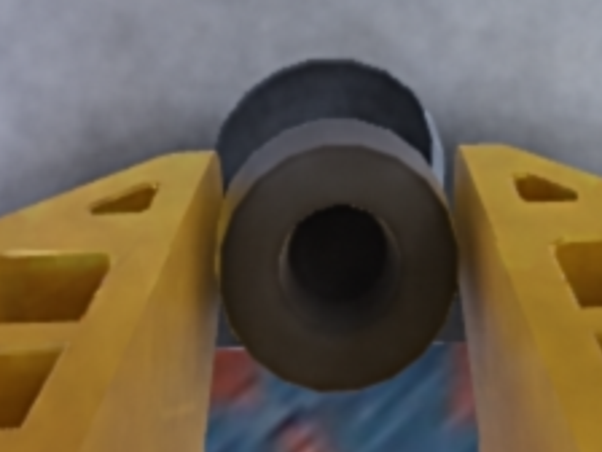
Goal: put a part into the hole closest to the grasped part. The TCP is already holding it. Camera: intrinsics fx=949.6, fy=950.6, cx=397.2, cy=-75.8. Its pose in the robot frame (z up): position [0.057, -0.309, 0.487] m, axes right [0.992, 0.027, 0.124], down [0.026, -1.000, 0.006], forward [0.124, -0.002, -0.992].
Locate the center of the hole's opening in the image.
(328, 175)
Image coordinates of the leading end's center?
(334, 235)
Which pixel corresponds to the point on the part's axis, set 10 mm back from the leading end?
(339, 259)
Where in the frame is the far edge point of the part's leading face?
(356, 354)
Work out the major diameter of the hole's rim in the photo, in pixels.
237 px
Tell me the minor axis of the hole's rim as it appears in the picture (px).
228 px
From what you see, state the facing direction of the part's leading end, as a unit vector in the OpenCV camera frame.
[-0.11, 0.09, 0.99]
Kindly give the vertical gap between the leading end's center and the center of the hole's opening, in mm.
3.0 mm
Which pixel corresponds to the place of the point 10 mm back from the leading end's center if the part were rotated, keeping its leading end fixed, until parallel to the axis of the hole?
(340, 269)
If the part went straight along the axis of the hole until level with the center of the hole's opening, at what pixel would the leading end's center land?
(333, 226)
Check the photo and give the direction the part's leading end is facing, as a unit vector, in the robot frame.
[0.02, -0.09, -1.00]
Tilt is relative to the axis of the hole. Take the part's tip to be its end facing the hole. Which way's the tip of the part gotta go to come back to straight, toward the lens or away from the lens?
Toward
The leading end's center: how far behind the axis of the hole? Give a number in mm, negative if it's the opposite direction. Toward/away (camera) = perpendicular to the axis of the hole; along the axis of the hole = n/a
+5.8
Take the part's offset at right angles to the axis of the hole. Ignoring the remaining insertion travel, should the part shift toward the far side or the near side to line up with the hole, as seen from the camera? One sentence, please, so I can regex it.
It should shift toward the near side.
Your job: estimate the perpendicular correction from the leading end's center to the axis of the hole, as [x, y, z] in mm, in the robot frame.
[-0.7, 5.8, 0.0]
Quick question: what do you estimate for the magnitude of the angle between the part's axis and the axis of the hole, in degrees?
5.5°
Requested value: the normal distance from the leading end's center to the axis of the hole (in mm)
5.8 mm
